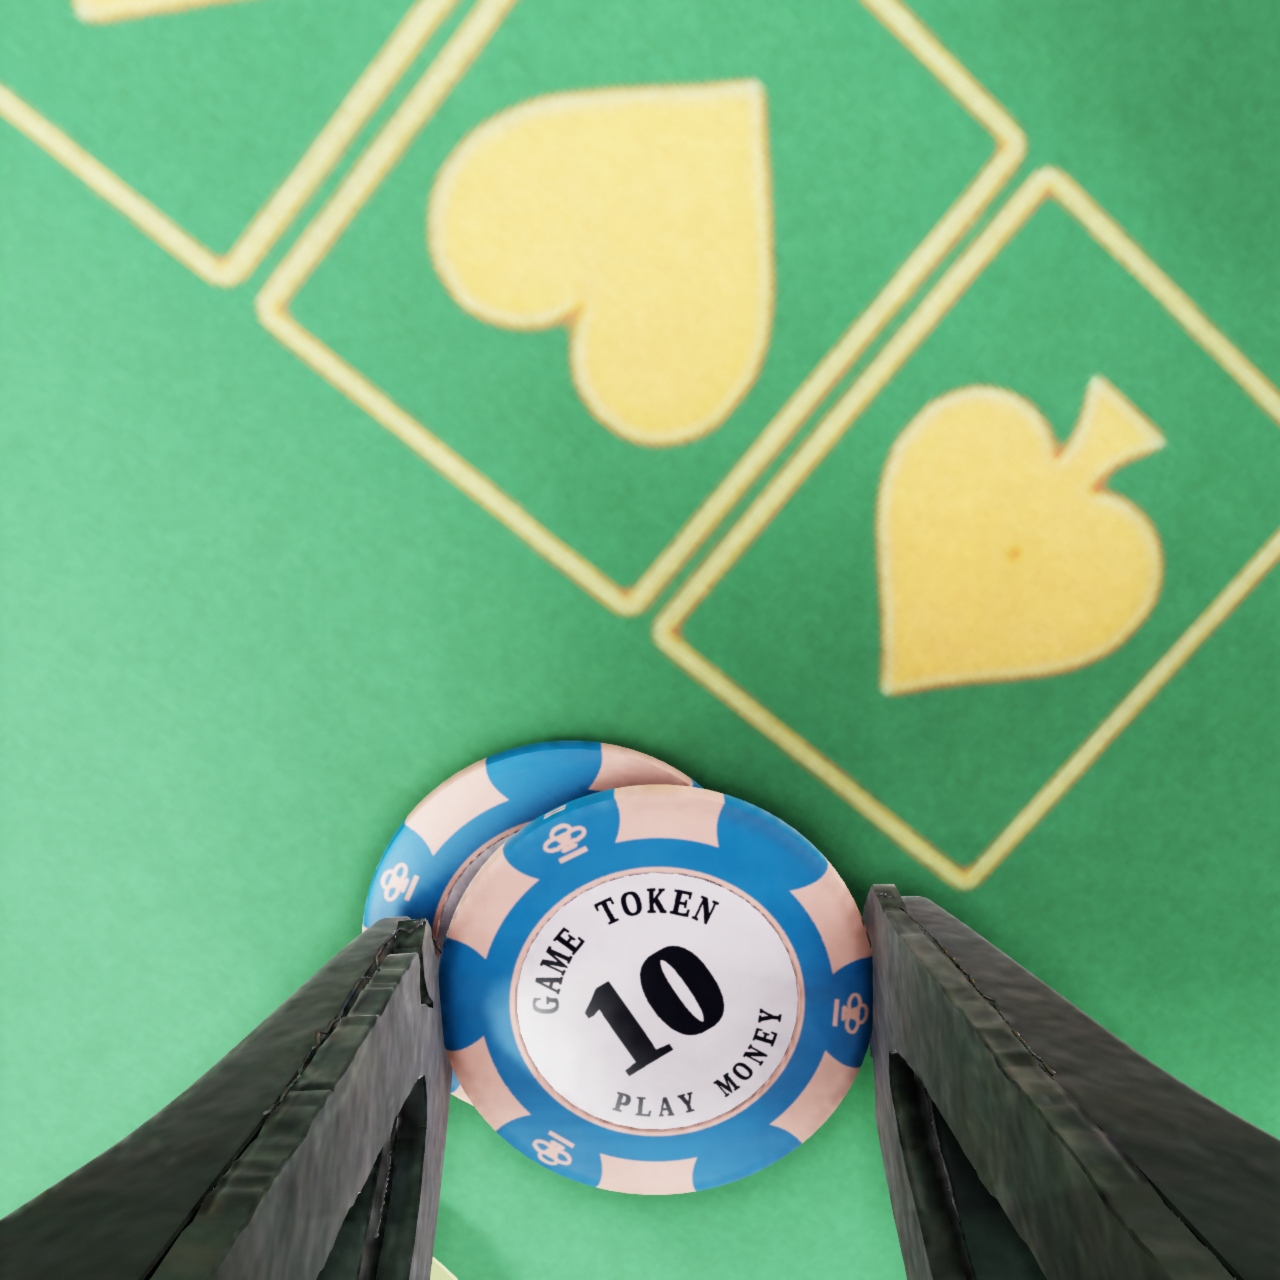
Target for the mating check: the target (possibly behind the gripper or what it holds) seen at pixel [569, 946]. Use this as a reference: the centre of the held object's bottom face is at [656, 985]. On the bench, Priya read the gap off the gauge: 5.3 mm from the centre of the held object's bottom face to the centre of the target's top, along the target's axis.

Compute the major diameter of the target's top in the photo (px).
412 px

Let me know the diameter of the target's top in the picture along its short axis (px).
375 px

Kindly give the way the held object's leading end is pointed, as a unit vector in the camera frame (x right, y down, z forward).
[-0.01, -0.19, 0.98]

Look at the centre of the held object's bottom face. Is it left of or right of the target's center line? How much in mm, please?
right, 7.9 mm

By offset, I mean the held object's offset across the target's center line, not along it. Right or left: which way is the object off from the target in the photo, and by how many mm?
Right, 7.9 mm

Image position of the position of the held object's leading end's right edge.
[870, 969]

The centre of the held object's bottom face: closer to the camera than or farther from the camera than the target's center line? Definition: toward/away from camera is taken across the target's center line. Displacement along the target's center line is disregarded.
farther

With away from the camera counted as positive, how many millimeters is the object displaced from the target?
2.1 mm

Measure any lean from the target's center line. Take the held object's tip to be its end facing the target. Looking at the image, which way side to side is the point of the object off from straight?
Right

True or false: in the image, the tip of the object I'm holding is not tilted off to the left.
True

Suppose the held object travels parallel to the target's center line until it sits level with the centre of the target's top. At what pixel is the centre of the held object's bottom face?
[651, 957]
